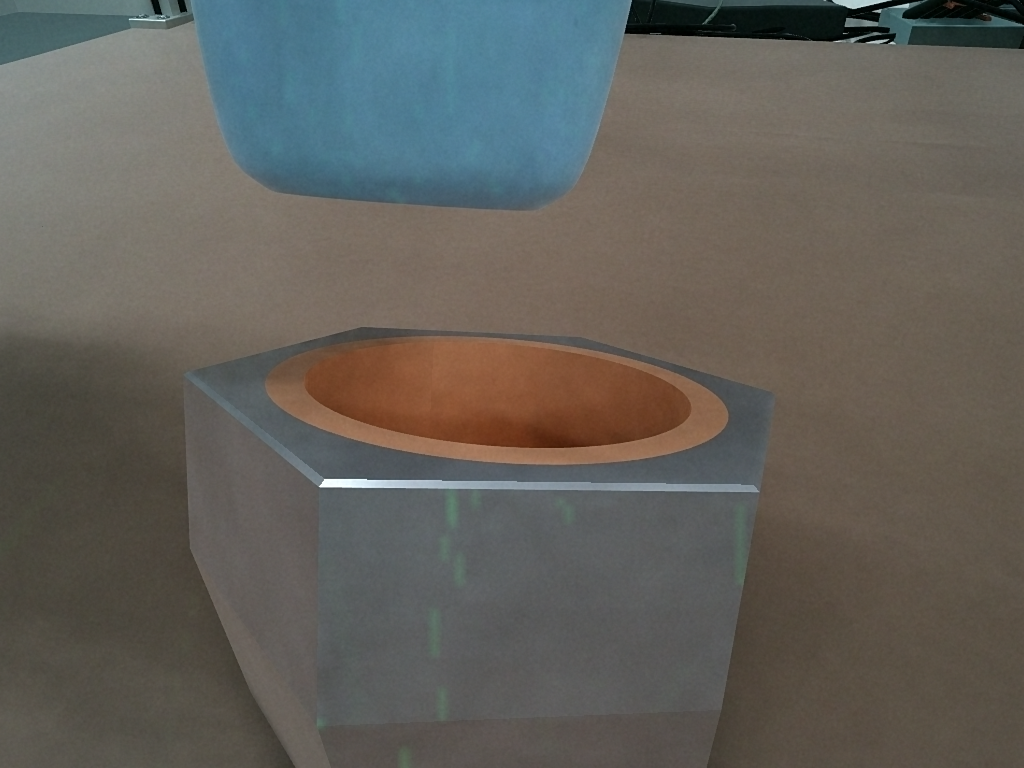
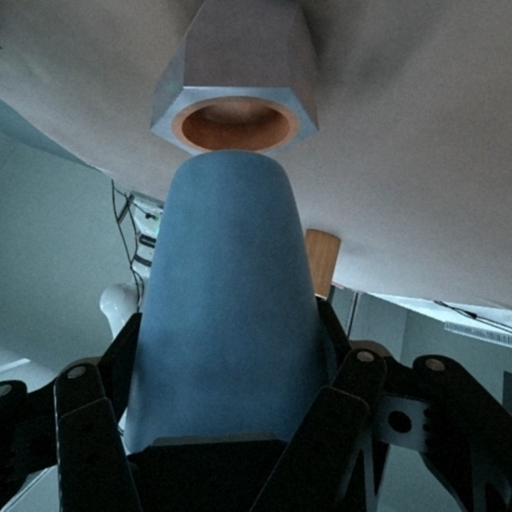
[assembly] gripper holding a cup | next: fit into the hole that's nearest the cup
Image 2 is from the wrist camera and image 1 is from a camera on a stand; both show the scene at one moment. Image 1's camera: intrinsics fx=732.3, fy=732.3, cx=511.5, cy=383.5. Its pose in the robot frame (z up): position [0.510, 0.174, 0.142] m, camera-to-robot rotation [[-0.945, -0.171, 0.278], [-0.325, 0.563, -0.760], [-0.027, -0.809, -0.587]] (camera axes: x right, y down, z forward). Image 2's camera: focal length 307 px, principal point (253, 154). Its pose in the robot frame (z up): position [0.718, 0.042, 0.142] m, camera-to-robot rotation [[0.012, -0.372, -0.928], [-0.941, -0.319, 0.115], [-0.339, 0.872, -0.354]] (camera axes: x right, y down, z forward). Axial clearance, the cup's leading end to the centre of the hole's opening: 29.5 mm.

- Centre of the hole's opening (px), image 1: (499, 382)
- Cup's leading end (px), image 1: (408, 200)
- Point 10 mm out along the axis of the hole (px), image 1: (503, 326)
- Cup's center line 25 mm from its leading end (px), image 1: (414, 39)
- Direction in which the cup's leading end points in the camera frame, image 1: [-0.07, 0.96, 0.26]
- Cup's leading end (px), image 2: (231, 166)
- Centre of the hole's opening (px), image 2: (236, 131)
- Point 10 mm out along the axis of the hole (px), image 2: (236, 146)
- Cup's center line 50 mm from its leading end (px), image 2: (231, 267)
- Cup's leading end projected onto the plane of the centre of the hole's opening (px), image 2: (230, 117)
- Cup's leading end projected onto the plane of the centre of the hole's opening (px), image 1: (401, 370)
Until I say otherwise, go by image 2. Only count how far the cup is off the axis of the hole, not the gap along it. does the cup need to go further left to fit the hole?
no
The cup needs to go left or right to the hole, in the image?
Right
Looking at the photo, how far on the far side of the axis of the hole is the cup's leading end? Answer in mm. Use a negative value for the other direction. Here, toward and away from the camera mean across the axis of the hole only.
-17
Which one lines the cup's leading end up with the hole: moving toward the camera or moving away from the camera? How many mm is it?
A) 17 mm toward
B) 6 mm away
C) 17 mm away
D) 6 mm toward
C
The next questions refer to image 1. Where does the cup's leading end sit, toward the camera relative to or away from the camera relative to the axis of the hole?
Away
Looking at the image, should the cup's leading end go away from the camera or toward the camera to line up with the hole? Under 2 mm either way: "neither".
Toward
